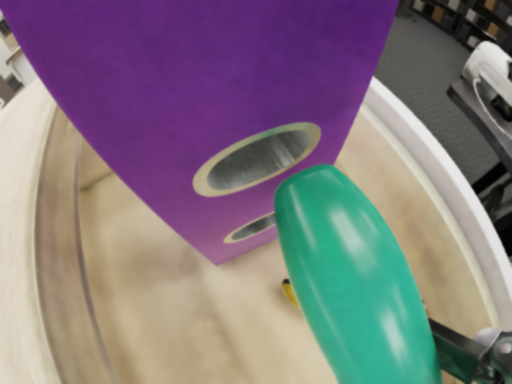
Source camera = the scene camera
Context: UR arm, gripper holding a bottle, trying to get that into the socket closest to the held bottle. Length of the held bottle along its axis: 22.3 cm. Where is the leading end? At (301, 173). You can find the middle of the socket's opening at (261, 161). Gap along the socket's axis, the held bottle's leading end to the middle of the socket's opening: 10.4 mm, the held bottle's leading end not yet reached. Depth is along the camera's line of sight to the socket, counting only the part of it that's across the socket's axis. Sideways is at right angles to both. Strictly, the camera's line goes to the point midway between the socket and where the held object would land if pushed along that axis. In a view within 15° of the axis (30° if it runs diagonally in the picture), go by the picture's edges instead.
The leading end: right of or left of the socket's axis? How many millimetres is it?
right, 10 mm
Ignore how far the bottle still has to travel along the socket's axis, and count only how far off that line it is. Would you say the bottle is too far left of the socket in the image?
No
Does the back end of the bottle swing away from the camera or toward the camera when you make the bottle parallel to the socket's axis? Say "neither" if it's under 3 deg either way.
toward
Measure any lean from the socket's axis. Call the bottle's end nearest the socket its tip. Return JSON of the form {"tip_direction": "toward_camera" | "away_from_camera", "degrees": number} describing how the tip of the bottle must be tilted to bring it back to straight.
{"tip_direction": "away_from_camera", "degrees": 9}
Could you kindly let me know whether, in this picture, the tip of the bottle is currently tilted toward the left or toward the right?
The tip is tilted toward the right.
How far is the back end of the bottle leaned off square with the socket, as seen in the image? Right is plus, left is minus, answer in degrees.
-4°
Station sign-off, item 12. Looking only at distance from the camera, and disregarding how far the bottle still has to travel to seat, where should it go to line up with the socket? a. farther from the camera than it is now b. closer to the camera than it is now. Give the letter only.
b
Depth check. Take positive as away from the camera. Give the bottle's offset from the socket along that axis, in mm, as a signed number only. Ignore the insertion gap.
+7
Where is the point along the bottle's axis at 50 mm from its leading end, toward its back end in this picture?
(358, 290)
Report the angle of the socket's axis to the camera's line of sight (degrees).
59 deg
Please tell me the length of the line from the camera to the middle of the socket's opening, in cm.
8.5 cm
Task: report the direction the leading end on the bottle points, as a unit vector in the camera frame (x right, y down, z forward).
[-0.41, -0.87, 0.26]
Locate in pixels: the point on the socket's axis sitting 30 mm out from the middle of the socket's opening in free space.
(301, 229)
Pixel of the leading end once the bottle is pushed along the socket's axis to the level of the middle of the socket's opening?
(288, 154)
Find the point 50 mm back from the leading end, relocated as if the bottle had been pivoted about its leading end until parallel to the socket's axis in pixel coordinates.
(371, 289)
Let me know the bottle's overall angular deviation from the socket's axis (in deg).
10 deg
